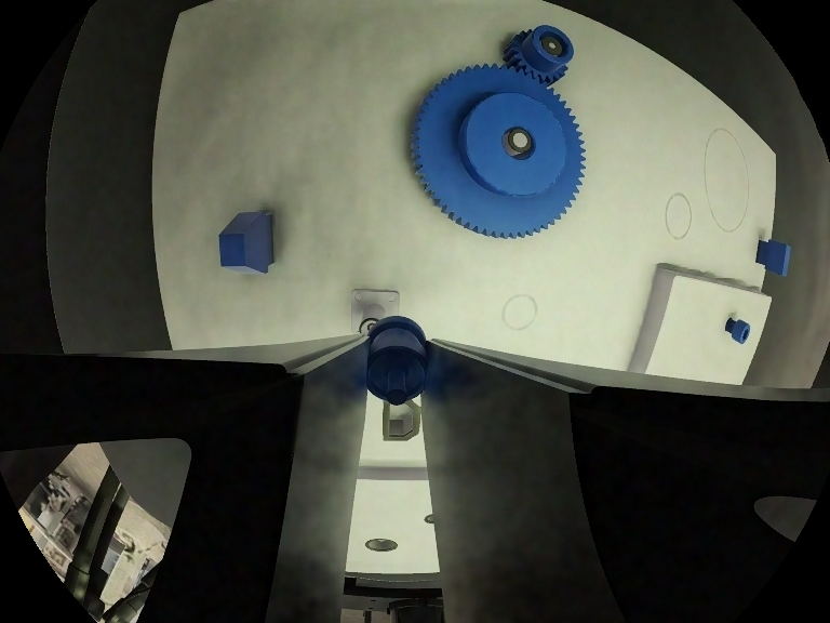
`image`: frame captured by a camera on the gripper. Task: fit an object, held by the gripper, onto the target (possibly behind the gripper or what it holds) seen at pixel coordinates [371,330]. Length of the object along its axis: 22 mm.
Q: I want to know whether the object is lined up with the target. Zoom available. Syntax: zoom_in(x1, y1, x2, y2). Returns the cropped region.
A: zoom_in(280, 260, 460, 440)
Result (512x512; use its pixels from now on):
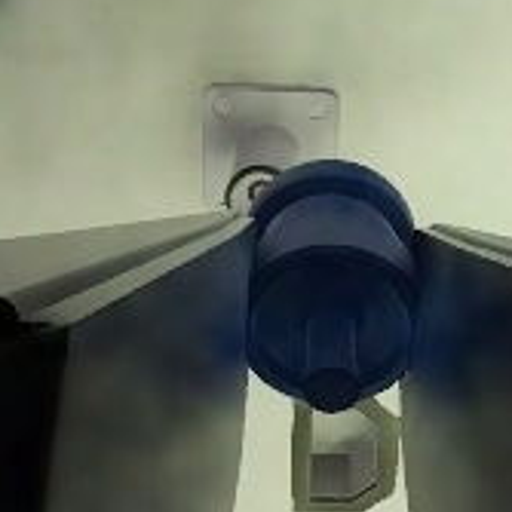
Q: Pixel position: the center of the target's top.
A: (260, 200)
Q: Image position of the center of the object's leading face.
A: (329, 236)
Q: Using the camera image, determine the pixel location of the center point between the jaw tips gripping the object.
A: (322, 265)
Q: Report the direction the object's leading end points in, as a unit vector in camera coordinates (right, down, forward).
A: [-0.06, -0.35, 0.94]
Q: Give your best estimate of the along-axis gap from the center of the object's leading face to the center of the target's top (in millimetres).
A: 24.2 mm
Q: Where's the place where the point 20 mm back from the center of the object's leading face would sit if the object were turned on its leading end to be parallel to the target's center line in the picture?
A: (330, 369)
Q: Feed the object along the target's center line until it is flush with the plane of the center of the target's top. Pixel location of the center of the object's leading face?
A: (329, 141)
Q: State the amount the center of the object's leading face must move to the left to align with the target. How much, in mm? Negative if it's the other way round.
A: 7.1
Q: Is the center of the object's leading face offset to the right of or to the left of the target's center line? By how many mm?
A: right, 7.1 mm
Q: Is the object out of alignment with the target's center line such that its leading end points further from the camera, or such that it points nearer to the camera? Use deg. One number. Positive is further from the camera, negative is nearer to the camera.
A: 0
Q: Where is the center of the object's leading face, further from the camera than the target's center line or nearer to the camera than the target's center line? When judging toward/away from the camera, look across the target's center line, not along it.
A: nearer
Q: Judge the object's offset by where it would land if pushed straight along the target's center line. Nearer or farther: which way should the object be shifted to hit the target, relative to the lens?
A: Farther
